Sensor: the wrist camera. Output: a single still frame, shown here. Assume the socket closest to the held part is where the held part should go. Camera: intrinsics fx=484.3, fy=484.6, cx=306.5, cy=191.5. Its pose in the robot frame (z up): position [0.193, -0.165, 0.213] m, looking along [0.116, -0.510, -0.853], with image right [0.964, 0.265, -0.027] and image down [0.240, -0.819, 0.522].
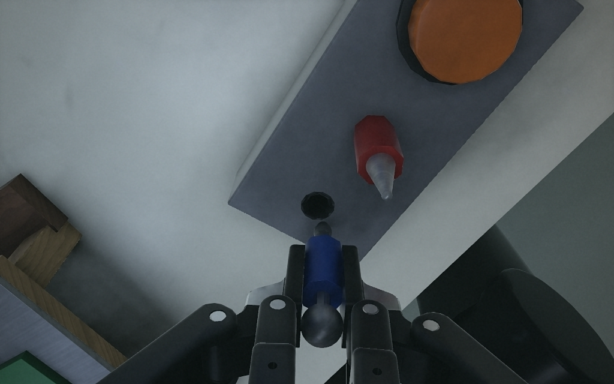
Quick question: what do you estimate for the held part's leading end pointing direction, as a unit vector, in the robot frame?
[0.01, 0.00, -1.00]

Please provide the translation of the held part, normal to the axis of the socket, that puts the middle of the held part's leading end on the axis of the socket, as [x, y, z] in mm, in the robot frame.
[-4.7, 7.5, 0.0]

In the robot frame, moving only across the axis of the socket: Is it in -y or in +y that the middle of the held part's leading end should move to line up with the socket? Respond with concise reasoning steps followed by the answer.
Move right ≈ -2.5 mm, along [0.96, 0.27, 0.00]
Move away from the camera ≈ -8.5 mm, along [0.27, -0.96, 0.00]
y: -2.5 × 0.27 + -8.5 × -0.96 = 7.5 mm
Final answer: +y

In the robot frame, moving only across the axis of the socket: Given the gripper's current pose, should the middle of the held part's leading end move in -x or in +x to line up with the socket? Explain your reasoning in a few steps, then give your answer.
Move right ≈ -2.5 mm, along [0.96, 0.27, 0.00]
Move away from the camera ≈ -8.5 mm, along [0.27, -0.96, 0.00]
x: -2.5 × 0.96 + -8.5 × 0.27 = -4.7 mm
Final answer: -x

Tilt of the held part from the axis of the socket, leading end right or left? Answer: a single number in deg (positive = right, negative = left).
0

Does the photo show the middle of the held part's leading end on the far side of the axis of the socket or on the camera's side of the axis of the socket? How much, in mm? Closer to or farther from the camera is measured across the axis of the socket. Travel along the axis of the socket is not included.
Far side, 8.5 mm

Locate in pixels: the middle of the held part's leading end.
[323, 225]

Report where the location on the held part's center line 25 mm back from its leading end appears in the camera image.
[322, 260]

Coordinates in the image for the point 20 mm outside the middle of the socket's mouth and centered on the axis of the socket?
[317, 232]

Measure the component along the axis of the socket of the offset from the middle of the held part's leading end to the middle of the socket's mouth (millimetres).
3.2 mm

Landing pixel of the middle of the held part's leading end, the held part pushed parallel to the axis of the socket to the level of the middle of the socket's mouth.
[323, 221]

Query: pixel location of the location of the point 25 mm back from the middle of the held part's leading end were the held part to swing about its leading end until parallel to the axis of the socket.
[323, 261]
